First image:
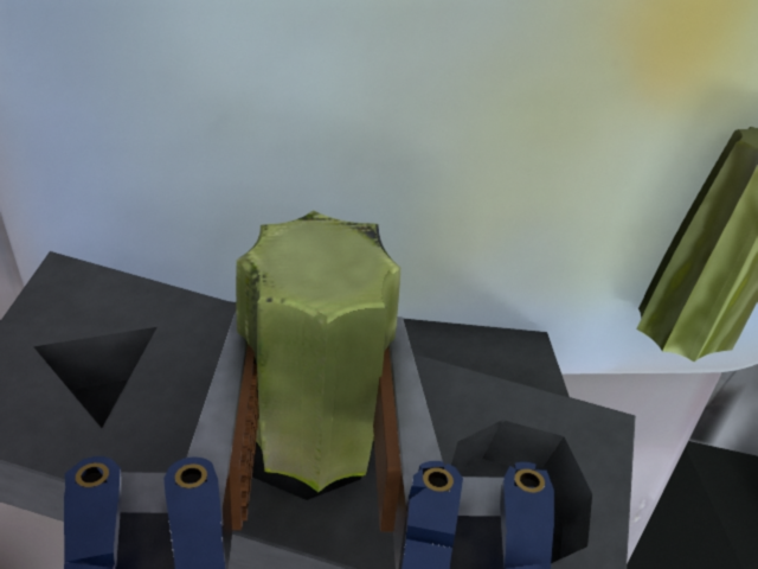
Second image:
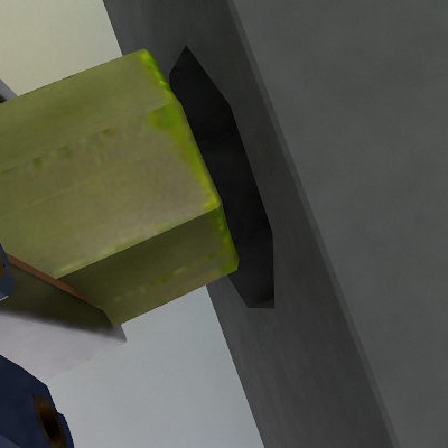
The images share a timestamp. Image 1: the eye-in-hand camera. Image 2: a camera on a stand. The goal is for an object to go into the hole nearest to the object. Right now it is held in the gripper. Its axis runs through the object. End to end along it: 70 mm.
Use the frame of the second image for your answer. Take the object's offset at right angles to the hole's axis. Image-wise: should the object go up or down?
Down
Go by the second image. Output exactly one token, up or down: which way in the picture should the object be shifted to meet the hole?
down
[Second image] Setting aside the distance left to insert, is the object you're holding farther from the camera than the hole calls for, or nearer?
Nearer
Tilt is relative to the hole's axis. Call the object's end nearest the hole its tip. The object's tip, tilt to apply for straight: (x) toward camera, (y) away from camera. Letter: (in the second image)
y
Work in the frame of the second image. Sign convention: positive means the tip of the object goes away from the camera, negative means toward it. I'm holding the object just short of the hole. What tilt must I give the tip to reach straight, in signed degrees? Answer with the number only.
8.4
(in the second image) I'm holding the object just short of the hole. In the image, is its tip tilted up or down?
Up
